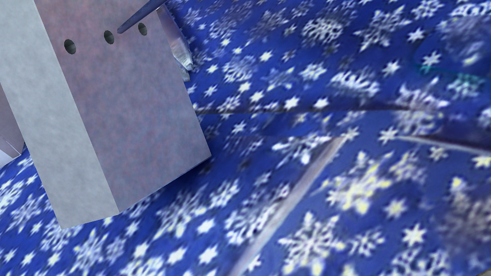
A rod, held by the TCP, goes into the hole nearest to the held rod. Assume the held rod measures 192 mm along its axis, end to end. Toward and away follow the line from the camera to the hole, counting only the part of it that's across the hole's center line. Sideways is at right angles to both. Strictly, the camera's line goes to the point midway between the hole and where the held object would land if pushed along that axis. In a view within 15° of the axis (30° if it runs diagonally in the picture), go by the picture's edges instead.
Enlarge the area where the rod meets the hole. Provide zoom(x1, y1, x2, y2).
zoom(70, 0, 170, 100)
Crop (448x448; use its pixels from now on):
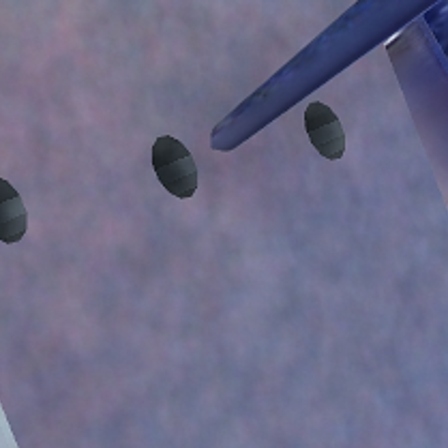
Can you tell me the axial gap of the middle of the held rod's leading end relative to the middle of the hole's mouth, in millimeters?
4.0
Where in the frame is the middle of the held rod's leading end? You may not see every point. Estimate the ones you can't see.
[210, 148]
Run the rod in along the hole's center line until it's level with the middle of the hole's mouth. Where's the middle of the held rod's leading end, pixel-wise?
[173, 164]
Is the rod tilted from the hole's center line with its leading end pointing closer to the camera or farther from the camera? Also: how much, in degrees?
20.1° closer
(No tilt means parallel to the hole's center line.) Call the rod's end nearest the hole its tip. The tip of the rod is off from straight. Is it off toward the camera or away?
toward
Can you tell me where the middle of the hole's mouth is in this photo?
[174, 166]
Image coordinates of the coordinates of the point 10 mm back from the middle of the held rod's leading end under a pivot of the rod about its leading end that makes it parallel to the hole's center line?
[308, 105]
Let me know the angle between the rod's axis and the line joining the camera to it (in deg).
74.3
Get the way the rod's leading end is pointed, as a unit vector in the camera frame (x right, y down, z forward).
[-0.79, 0.57, 0.22]
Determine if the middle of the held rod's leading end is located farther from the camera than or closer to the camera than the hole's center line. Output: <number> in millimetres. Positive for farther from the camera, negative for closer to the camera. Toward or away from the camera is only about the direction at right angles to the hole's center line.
-0.1
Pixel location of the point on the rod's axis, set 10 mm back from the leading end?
[308, 70]
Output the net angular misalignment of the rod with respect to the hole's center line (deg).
24.3
